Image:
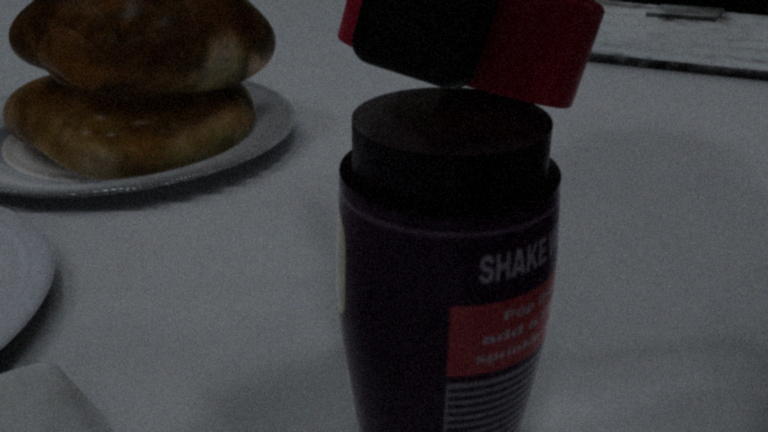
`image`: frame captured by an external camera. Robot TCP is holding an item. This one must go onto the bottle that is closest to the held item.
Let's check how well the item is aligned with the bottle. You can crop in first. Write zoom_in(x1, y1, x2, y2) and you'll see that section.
zoom_in(250, 0, 580, 330)
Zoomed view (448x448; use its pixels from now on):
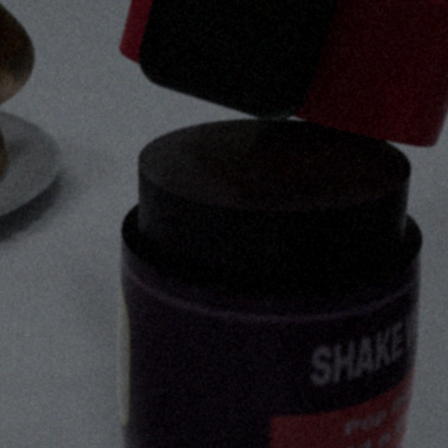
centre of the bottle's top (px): x=273, y=159
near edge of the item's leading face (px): x=286, y=114
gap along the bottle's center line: 10.0 mm
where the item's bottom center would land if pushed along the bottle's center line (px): x=274, y=159
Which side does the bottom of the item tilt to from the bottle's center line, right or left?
left
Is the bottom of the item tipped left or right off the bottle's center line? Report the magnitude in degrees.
14.8 deg left
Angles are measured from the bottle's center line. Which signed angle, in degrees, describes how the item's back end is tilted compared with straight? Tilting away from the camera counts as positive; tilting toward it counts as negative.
+11.8°
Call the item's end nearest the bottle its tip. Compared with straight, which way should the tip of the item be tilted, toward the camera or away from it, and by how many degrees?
Away from the camera, 11.8°
